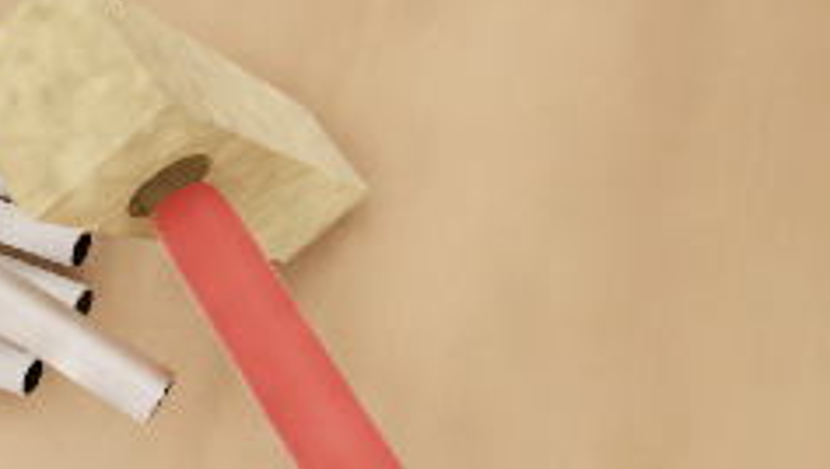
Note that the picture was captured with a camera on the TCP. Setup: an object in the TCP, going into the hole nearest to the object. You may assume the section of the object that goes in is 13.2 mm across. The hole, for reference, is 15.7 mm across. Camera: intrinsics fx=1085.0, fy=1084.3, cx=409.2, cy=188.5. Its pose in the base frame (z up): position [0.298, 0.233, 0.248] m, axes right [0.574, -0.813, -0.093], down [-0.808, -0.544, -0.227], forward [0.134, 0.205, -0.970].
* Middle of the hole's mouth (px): (170, 186)
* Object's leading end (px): (182, 201)
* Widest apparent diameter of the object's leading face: 74 px
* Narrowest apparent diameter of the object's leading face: 26 px
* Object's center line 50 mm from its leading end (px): (346, 461)
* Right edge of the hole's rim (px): (211, 157)
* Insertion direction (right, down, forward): [-0.60, -0.76, 0.24]
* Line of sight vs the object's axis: 68.9 degrees
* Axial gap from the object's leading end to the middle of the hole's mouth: 1.2 mm
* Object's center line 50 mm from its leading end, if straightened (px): (363, 449)
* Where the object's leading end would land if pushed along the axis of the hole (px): (178, 195)

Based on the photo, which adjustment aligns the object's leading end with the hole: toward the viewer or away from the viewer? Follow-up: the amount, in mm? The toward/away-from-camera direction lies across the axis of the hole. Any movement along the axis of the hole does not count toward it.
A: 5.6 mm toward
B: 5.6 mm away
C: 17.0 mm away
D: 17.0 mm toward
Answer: A

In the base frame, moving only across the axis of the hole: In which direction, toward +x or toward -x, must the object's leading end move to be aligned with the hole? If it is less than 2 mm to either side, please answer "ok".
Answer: ok

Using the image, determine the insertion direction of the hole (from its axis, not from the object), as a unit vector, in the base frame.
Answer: [0.30, 0.95, 0.00]

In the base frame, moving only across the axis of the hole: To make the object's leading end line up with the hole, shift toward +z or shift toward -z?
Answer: +z
